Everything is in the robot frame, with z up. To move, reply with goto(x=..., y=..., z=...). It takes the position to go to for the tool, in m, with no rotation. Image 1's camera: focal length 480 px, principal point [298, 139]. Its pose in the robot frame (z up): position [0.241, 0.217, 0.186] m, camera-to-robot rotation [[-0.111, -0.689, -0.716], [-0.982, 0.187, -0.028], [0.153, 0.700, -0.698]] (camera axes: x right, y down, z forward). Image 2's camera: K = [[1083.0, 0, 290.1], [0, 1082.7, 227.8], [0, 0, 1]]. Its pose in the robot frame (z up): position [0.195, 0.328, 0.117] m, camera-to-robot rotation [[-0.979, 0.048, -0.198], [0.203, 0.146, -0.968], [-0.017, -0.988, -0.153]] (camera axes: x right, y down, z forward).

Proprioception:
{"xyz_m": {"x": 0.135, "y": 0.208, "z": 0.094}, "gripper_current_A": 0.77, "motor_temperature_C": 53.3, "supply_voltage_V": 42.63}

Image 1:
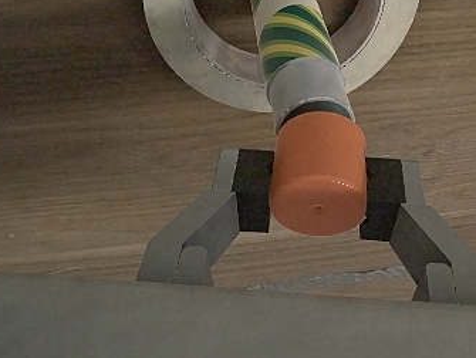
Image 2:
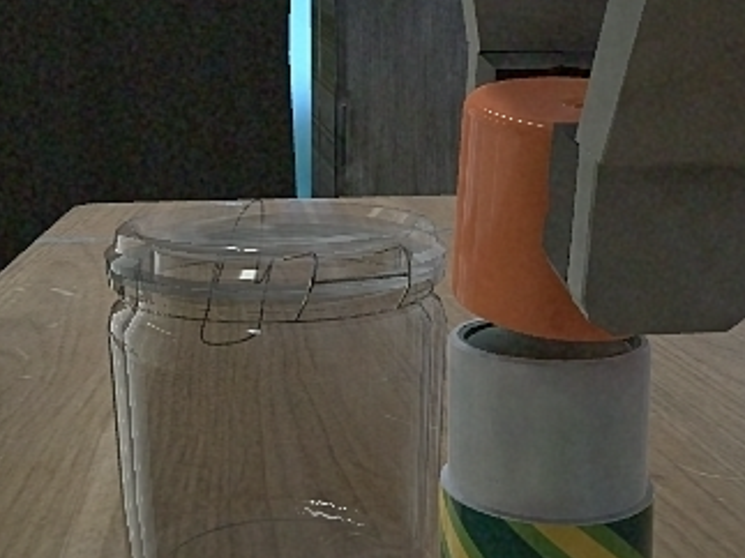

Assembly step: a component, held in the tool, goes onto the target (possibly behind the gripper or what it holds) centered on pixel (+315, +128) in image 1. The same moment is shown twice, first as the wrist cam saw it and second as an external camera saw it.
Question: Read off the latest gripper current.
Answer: 0.77 A

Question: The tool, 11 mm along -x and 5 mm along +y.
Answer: goto(x=0.124, y=0.213, z=0.094)
